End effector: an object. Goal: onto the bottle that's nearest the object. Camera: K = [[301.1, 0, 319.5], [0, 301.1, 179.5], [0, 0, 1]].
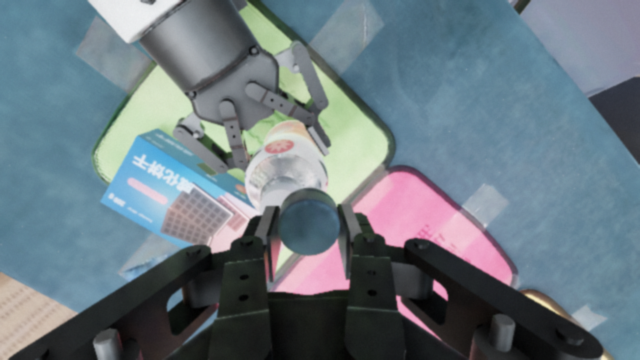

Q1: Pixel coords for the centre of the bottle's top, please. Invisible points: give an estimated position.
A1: x=281, y=210
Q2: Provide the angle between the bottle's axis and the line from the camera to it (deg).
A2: 23.3°
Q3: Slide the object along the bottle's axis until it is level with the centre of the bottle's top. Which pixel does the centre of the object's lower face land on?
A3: x=308, y=200
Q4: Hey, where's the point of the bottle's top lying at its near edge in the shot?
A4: x=282, y=189
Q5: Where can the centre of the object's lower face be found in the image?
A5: x=308, y=215
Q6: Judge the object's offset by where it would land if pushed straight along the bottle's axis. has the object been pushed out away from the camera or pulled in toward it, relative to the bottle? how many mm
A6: pulled in toward the camera, 8 mm
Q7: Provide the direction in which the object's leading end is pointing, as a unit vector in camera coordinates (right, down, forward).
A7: [-0.04, -0.29, 0.95]
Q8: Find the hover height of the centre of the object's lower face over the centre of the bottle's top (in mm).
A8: 23 mm
